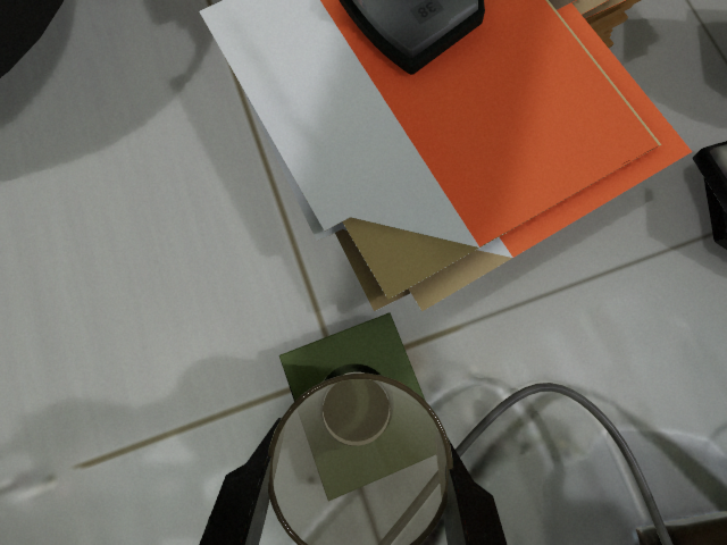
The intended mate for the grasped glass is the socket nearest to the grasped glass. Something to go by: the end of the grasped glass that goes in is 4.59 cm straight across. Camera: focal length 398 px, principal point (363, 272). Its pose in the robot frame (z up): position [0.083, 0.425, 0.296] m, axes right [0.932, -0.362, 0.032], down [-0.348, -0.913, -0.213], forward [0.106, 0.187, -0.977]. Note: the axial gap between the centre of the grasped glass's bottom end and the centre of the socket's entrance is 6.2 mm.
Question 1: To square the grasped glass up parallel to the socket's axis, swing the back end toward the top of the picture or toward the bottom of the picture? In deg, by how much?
6° up
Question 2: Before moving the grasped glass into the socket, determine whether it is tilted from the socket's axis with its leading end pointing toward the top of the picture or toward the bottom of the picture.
up
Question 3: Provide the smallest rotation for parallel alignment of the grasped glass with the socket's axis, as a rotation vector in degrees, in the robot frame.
[-6, 2, 0]
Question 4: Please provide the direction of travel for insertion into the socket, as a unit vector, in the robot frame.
[0.00, 0.00, -1.00]
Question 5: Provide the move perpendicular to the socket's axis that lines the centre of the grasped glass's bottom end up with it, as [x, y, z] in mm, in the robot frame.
[-0.4, 1.3, 0.0]
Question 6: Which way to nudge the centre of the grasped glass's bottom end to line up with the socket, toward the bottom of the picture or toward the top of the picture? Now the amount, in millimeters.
1.0 mm up
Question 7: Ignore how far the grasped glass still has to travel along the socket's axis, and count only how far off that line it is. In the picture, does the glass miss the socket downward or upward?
It misses downward in the picture.
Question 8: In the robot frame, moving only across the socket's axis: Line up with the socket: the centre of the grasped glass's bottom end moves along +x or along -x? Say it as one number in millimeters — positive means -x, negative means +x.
0.4
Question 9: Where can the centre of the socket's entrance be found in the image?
(354, 404)
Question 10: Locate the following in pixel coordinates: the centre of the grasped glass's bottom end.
(356, 407)
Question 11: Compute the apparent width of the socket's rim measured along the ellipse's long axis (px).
82
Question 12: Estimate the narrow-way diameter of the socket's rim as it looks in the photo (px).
78
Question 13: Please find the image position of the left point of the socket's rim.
(315, 404)
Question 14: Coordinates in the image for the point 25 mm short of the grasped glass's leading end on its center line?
(356, 418)
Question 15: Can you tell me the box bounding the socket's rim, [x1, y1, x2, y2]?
[315, 363, 393, 445]
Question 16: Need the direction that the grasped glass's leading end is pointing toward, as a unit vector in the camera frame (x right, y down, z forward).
[-0.03, 0.10, 0.99]
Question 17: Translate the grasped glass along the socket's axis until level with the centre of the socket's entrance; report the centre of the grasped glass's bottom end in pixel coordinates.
(356, 405)
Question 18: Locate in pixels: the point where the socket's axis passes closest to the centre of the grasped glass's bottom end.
(354, 405)
